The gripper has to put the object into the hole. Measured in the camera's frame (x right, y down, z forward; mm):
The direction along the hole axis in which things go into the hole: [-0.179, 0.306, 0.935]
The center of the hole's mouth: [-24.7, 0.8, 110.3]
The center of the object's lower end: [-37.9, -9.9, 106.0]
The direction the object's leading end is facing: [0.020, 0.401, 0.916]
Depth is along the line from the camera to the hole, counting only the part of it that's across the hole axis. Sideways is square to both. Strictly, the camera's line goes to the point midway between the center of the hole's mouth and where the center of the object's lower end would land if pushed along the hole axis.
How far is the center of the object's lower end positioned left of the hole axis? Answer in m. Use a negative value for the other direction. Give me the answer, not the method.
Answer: 0.0107

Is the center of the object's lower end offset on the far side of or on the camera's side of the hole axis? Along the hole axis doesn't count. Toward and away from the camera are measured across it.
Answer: far side

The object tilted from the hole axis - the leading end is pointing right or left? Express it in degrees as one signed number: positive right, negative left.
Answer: 9

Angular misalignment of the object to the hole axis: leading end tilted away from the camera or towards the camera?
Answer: towards
